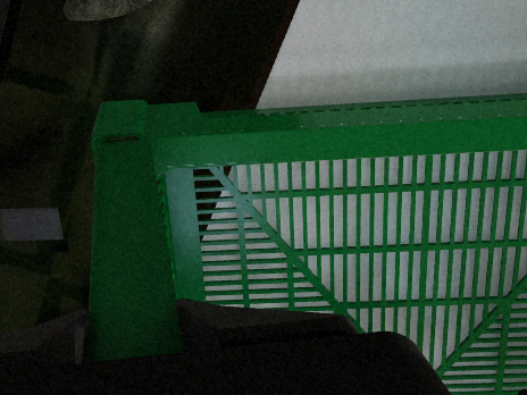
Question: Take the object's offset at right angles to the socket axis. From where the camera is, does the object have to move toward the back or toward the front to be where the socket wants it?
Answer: back

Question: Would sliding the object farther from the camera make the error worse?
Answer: No

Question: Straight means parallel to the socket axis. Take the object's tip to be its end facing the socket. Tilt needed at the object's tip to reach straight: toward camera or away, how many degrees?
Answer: Toward, 16°

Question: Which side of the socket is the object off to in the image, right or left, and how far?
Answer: Right, 2.3 mm

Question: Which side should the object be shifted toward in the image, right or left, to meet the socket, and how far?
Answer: Left, 2.3 mm

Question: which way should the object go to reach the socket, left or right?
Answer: left

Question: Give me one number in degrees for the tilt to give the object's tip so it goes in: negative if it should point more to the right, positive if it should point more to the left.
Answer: -4°

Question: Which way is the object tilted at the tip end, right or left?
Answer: Left

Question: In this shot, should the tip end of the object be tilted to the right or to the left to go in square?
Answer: It should be tilted to the right.
